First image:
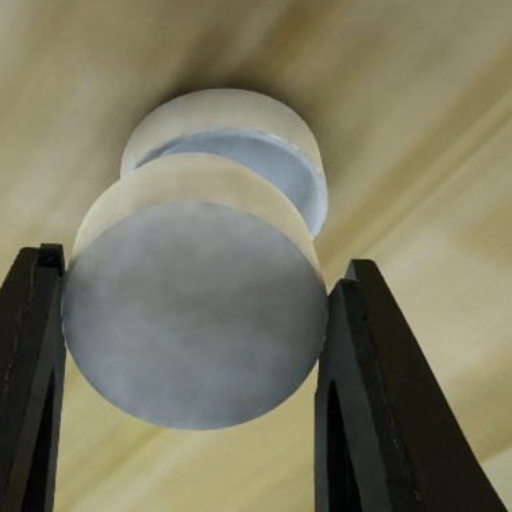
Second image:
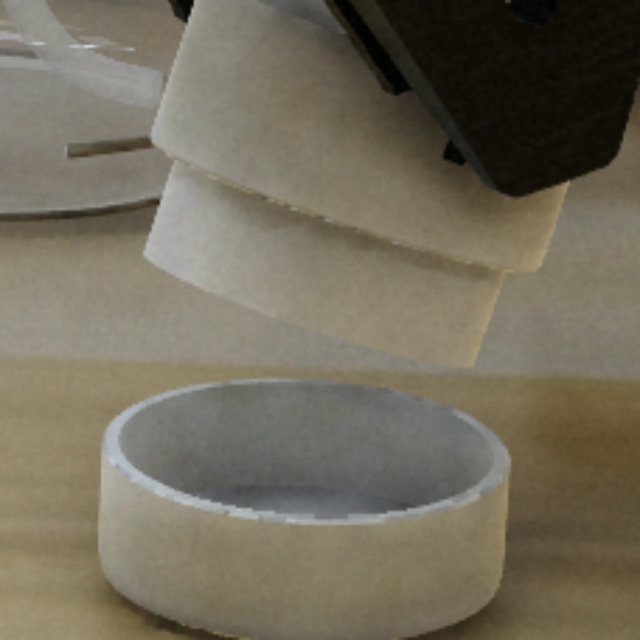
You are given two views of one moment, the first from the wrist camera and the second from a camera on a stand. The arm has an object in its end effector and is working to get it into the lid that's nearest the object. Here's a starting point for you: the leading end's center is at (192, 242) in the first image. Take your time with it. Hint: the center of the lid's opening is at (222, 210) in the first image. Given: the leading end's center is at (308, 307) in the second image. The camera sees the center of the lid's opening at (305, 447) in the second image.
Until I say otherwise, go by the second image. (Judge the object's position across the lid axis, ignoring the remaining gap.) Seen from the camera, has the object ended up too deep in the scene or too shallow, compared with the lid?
Too deep

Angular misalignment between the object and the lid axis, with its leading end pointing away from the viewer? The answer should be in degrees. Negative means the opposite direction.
-13

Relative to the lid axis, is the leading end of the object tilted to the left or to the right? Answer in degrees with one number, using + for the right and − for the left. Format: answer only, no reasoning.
-16

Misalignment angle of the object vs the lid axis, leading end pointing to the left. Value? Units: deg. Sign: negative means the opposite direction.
16
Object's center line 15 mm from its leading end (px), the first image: (192, 289)
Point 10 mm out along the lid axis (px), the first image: (225, 255)
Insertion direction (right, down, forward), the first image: [0.06, -0.66, 0.75]
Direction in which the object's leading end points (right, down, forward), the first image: [0.11, -0.37, 0.92]
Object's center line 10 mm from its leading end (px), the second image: (347, 193)
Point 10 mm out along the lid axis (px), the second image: (312, 332)
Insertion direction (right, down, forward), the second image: [-0.03, 0.94, 0.34]
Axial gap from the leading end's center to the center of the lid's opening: 10 mm
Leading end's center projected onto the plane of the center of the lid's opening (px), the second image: (302, 422)
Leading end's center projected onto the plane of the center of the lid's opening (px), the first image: (190, 197)
